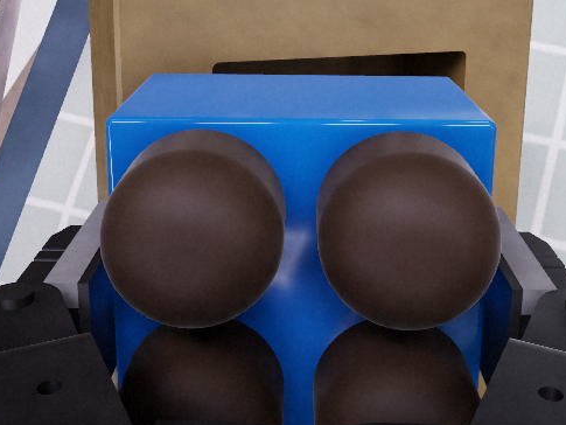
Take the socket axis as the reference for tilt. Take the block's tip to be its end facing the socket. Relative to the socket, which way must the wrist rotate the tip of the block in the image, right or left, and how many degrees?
Left, 21 degrees
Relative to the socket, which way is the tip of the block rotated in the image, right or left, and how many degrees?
Right, 21 degrees
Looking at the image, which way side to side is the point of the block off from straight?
Right
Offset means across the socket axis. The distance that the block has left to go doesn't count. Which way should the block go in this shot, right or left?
It should go right.
